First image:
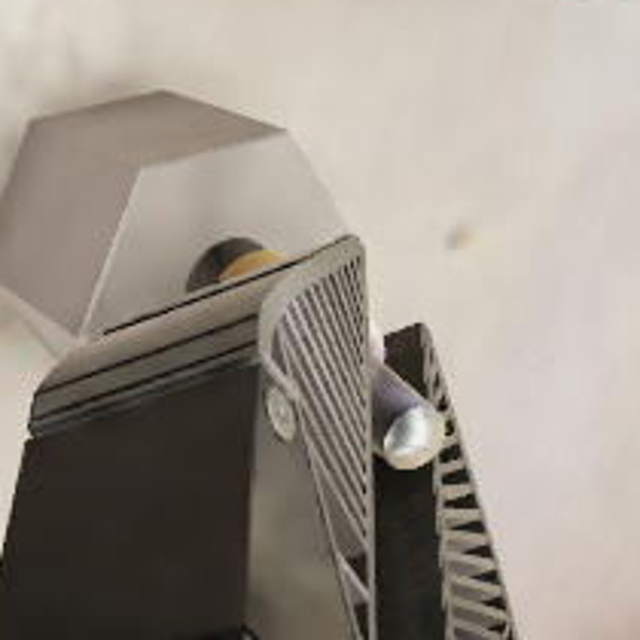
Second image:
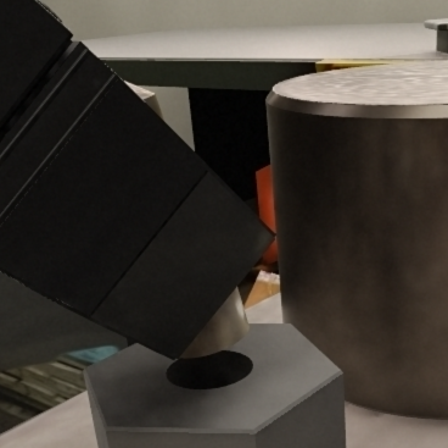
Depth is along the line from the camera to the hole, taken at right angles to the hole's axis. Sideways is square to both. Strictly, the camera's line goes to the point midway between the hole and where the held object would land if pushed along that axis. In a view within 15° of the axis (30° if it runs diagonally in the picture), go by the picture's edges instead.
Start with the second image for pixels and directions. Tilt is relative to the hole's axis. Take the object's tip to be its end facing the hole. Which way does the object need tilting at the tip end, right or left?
Left

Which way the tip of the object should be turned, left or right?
It should be turned to the left.

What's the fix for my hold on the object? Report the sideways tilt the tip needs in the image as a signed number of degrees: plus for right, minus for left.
-11°
